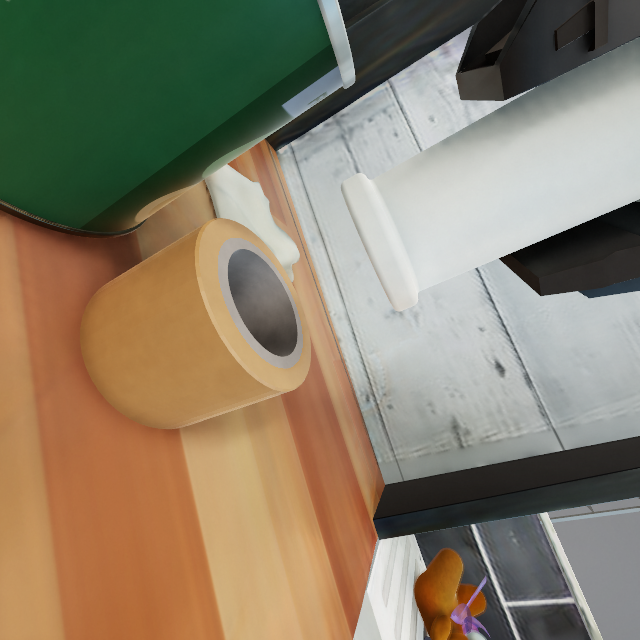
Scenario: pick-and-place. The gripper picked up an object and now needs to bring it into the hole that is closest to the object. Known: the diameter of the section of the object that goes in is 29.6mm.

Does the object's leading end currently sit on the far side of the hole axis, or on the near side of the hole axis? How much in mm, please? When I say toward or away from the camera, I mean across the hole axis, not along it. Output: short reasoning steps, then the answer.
Leading end at [368, 250], hole at [267, 302]
Gap along the axis ≈ 29.8 mm
Pushed straight in, it lands at [257, 302]
Its miss has a component of 9.6 px to the near side
Scale that way ≈ 1.77 px/mm
Offset = 9.6 / 1.77 = 5.4 mm
Answer: near side, 5.4 mm

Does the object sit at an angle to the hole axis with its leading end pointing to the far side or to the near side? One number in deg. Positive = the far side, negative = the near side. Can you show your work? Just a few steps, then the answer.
If it were straight, the object would be seen about 86° from end-on
It's seen about 88° from end-on
Its tail end leans 88 - 86 = 2° to the far side, so its leading end points to the near side
Answer: -2

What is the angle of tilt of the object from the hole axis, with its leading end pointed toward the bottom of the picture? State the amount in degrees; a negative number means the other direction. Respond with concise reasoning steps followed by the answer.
Leading end at [368, 250]
30 mm back along its center line: [516, 178]
If it were straight, that would be at [519, 180]
The difference has a component of 2.6 px toward the top of the picture
At about 5.44 px/mm, that's 2.6 / 5.44 = 0.5 mm
Its tail end leans asin(0.5 / 30) = 1° that way, so its leading end points toward the bottom of the picture
Answer: +1
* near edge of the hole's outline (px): [239, 315]
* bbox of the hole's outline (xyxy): [227, 249, 297, 356]
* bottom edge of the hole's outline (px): [292, 352]
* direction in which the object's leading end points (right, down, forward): [-0.88, 0.38, 0.28]
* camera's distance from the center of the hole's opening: 7.9 cm
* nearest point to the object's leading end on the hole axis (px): [372, 253]
